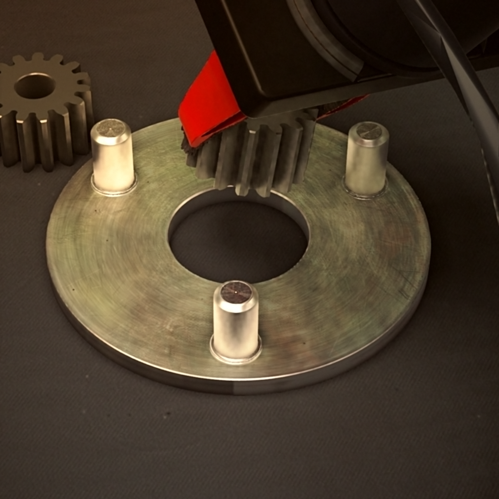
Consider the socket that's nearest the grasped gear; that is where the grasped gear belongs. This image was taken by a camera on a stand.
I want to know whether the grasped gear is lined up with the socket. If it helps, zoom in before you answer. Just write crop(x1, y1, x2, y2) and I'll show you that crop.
crop(140, 60, 400, 320)
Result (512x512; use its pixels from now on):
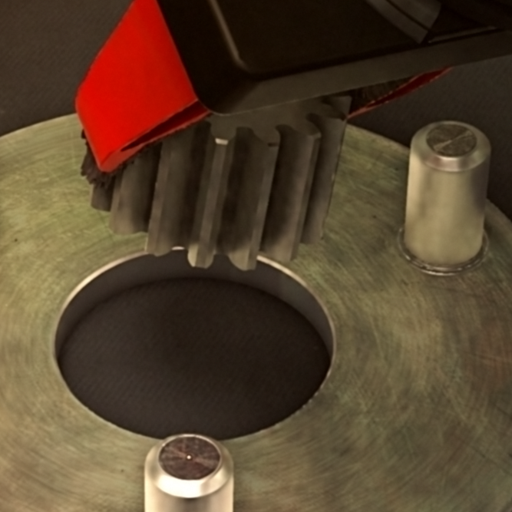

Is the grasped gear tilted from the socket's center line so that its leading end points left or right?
Left

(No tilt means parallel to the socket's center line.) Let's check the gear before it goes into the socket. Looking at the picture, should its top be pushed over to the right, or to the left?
Left

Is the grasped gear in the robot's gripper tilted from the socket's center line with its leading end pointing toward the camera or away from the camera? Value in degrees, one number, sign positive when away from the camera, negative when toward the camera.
-9.7

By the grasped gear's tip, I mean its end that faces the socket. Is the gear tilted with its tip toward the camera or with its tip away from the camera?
It's tilted 9.7° with its tip toward the camera.

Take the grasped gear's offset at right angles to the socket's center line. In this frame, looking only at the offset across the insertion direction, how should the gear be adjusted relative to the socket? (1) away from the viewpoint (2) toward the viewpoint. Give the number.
2

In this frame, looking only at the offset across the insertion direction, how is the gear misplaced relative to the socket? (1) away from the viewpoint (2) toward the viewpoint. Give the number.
1

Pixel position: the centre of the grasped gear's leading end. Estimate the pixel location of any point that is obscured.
[206, 204]

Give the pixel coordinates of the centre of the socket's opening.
[194, 340]

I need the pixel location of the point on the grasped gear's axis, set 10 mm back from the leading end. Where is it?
[215, 155]

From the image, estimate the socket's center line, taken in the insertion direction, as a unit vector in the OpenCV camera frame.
[-0.01, 0.71, 0.70]

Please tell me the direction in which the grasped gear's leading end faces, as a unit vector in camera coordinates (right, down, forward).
[-0.15, 0.81, 0.57]

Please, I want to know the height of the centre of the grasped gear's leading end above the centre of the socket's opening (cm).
3.11

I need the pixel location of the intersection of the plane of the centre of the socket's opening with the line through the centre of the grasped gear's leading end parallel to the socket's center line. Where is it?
[205, 332]
